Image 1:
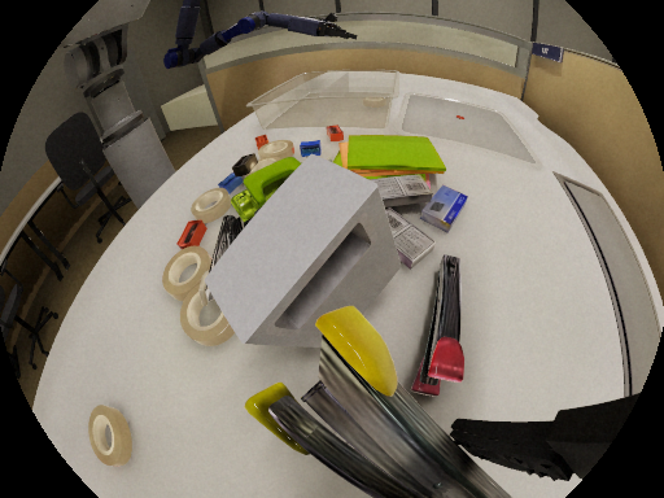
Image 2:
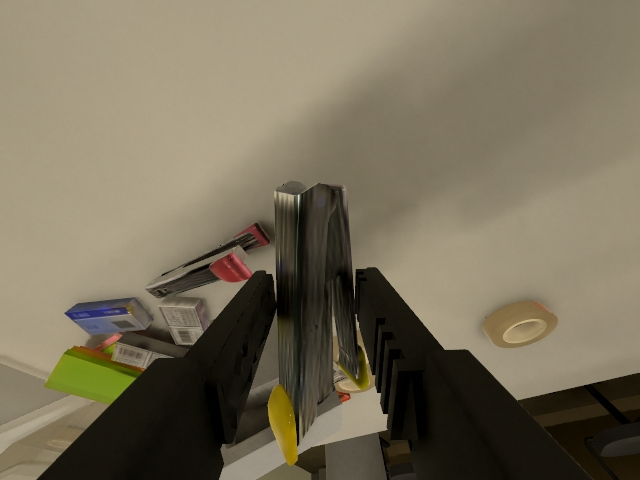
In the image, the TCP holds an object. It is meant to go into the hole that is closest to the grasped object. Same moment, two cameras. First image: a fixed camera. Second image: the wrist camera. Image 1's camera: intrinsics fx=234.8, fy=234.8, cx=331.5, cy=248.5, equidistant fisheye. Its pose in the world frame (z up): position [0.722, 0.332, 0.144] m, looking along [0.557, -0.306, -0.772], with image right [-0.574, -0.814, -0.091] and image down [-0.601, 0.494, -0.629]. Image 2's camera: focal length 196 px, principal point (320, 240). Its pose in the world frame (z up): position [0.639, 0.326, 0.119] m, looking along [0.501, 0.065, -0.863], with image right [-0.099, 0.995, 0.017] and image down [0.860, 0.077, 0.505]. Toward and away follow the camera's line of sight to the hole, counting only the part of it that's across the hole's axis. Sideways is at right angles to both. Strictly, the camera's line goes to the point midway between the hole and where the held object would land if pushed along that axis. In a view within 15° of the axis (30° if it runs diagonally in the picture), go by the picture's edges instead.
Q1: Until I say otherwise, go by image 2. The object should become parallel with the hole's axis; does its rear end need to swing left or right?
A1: left
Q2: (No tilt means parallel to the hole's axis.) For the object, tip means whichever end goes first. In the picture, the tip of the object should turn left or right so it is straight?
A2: right
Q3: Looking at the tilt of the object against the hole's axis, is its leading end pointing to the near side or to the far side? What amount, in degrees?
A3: 8° to the near side
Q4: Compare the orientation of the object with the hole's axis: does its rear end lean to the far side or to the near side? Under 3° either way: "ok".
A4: far side
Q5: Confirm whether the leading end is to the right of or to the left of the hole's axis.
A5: right
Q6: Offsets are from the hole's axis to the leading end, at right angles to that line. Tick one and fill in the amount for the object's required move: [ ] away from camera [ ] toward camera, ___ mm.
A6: Away from camera, 15.0 mm
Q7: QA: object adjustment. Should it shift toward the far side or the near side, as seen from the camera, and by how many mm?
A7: Far side, 15.0 mm
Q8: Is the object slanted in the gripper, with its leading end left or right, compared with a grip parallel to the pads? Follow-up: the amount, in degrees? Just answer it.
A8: 0°
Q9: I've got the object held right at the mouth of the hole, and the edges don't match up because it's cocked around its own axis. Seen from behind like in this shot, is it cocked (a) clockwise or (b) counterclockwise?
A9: b
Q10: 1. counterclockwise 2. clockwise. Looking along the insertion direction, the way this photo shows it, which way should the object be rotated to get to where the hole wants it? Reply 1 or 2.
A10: 2
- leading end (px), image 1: (291, 359)
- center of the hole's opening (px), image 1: (325, 281)
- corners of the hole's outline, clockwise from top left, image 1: (360, 220), (372, 243), (298, 330), (270, 326)
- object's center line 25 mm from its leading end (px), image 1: (355, 425)
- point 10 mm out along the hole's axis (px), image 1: (346, 299)
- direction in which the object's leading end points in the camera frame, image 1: [-0.68, -0.62, 0.39]
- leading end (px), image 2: (322, 401)
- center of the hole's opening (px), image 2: (272, 401)
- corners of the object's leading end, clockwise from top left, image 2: (267, 420), (345, 358), (371, 386), (288, 470)
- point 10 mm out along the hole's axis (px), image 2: (269, 392)
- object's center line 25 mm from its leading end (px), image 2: (320, 361)
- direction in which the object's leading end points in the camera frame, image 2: [0.04, 0.93, 0.37]
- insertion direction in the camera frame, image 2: [0.04, 0.86, 0.51]
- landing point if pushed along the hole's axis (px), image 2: (323, 416)
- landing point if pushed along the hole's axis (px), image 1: (260, 321)
